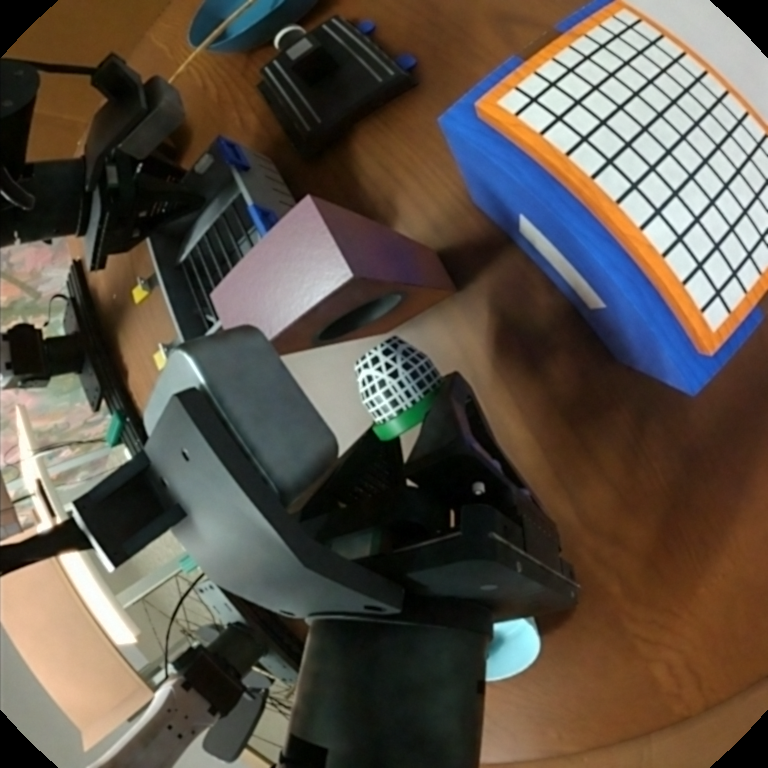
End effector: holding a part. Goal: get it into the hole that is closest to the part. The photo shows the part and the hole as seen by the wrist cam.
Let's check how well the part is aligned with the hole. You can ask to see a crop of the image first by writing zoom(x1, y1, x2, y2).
zoom(280, 270, 460, 450)
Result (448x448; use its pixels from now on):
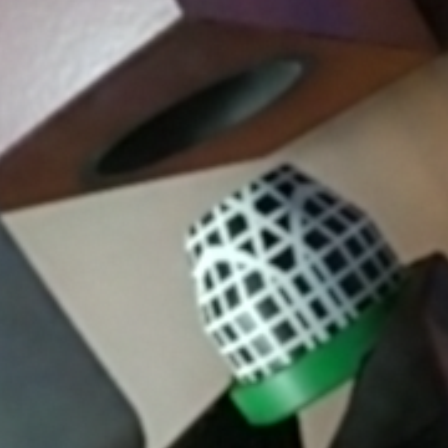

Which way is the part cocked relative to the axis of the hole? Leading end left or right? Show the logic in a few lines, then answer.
Leading end at x=236, y=198
30 mm back along its center line: x=324, y=325
If it were straight, that would be at x=307, y=336
The difference has a component of 20.2 px right
At about 5.16 px/mm, that's 20.2 / 5.16 = 3.9 mm
Its rear end leans asin(3.9 / 30) = 7° that way, so its leading end points left
Final answer: Left

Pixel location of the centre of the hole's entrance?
x=198, y=120

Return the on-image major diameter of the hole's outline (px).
229

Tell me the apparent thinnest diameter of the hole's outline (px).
47

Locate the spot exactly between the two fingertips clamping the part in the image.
x=355, y=340

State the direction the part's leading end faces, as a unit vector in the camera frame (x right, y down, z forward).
[-0.57, -0.82, -0.02]

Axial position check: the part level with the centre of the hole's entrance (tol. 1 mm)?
No

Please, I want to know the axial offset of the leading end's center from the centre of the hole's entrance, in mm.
16.6

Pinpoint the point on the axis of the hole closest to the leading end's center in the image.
x=237, y=196

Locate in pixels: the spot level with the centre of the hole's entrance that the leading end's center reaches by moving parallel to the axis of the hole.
x=197, y=124
